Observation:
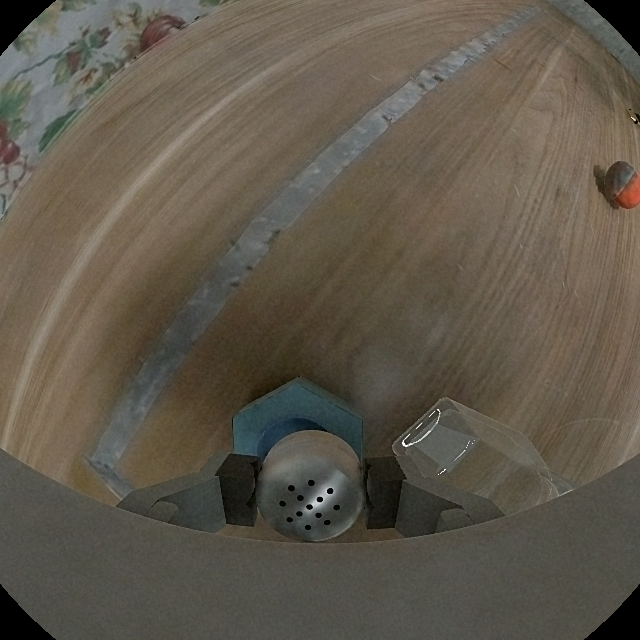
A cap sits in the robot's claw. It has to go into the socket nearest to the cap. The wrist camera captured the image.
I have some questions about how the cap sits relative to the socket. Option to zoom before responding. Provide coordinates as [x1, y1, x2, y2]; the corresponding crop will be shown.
[190, 310, 420, 540]
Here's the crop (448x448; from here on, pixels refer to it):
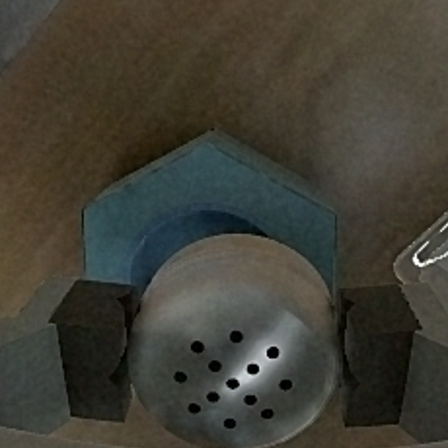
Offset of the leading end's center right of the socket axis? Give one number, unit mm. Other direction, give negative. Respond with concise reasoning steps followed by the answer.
Leading end at (237, 323), socket at (207, 284)
Gap along the axis ≈ 24.7 mm
Pushed straight in, it lands at (240, 273)
Its miss has a component of 30.8 px right
Scale that way ≈ 4.72 px/mm
Offset = 30.8 / 4.72 = 6.5 mm
Answer: +6.5
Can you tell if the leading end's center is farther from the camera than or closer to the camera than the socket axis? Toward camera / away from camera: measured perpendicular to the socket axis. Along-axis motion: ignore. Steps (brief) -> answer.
Leading end at (237, 323), socket at (207, 284)
Gap along the axis ≈ 24.7 mm
Pushed straight in, it lands at (240, 273)
Its miss has a component of 14.1 px closer to the camera
Scale that way ≈ 4.23 px/mm
Offset = 14.1 / 4.23 = 3.3 mm
Answer: closer
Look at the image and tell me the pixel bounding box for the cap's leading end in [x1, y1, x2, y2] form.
[142, 233, 334, 403]
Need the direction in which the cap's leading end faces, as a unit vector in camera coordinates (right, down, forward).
[0.00, 0.16, 0.99]
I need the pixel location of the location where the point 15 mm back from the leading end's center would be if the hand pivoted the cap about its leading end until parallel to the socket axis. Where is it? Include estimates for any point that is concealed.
(235, 366)
